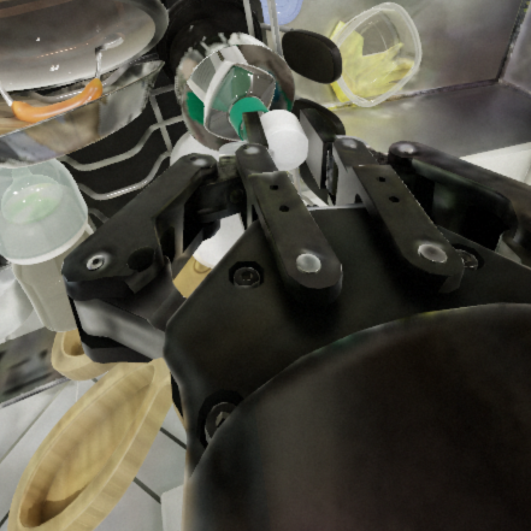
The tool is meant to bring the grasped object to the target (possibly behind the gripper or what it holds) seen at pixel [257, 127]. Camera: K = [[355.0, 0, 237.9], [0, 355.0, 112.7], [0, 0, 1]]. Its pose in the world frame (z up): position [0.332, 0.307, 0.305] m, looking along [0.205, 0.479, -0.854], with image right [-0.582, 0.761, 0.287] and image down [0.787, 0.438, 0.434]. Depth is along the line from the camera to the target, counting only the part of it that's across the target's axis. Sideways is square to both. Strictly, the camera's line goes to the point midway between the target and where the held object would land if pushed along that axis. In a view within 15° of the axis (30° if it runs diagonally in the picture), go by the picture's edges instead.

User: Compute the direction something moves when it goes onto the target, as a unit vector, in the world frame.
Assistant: [0.00, 0.00, -1.00]
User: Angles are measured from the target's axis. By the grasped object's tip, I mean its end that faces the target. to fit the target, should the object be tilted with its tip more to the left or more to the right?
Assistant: left
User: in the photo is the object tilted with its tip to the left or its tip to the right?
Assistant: right
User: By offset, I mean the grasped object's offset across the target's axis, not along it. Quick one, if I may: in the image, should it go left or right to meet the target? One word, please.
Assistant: left
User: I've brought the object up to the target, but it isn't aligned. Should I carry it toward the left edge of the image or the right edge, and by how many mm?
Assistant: The left edge, 6.8 mm
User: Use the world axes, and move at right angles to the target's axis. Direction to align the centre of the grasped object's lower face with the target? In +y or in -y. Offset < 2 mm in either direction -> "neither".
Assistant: -y
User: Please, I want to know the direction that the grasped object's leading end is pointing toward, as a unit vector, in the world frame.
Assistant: [-0.13, 0.13, -0.98]
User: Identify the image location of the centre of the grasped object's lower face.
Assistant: [276, 130]
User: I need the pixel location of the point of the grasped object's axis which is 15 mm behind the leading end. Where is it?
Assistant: [283, 147]
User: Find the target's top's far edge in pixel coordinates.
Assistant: [267, 140]
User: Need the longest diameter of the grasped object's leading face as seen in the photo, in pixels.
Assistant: 48 px
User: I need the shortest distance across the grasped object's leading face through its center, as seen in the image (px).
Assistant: 40 px
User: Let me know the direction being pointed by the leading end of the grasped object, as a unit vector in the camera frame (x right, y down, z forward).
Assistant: [-0.10, -0.47, 0.88]
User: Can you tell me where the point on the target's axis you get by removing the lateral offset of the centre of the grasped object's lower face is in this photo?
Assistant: [261, 134]
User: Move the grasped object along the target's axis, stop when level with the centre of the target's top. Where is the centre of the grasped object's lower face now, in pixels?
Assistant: [271, 124]
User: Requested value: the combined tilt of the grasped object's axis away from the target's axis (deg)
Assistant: 10.8°
